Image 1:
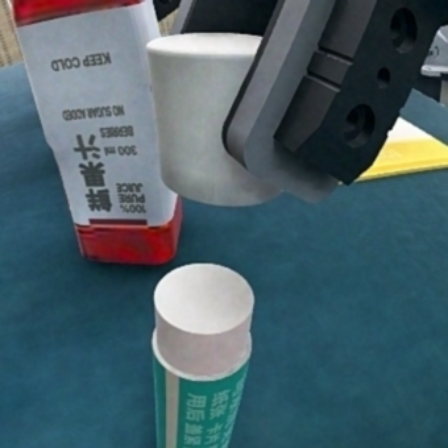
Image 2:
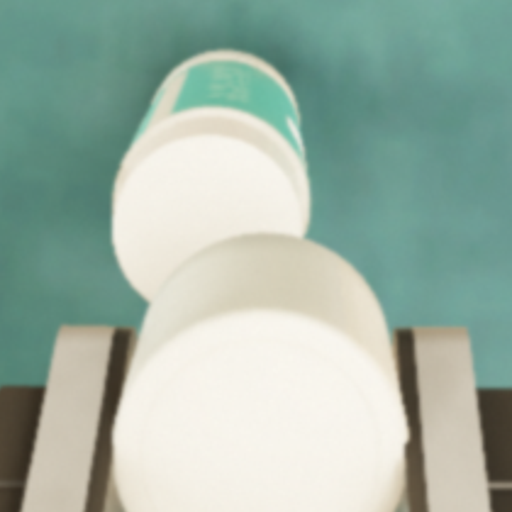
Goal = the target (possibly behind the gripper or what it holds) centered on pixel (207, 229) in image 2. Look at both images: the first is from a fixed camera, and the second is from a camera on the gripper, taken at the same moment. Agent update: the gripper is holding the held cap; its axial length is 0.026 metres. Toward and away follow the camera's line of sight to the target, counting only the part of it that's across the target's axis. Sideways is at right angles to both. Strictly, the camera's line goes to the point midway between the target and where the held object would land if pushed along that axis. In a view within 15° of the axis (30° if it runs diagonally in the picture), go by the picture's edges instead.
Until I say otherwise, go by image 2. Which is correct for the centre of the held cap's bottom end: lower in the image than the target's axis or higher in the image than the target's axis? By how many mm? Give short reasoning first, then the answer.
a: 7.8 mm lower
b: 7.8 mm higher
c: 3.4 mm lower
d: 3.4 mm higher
Leading end at (264, 353), target at (207, 229)
Gap along the axis ≈ 23.5 mm
Pushed straight on, it lands at (265, 294)
Its miss has a component of 66.2 px down in the image
Scale that way ≈ 8.54 px/mm
Offset = 66.2 / 8.54 = 7.8 mm
So: a
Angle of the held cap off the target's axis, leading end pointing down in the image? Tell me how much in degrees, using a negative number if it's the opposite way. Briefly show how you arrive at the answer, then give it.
Leading end at (264, 353)
20 mm back along its center line: (261, 429)
If it were straight, that would be at (264, 420)
The difference has a component of 9.0 px down in the image
At about 11.14 px/mm, that's 9.0 / 11.14 = 0.8 mm
Its tail end leans asin(0.8 / 20) = 2° that way, so its leading end points up in the image
So: -2
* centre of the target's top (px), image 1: (204, 294)
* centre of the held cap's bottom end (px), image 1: (223, 174)
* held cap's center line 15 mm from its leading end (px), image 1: (222, 100)
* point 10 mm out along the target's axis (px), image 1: (204, 257)
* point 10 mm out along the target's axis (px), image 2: (204, 248)
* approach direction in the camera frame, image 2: [-0.04, -0.08, 1.00]
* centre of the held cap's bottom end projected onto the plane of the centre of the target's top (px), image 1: (222, 267)
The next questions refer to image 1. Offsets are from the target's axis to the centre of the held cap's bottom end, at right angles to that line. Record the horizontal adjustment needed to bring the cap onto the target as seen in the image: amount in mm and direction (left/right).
3.9 mm left
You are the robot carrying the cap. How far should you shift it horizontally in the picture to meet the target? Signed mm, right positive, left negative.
-3.9 mm
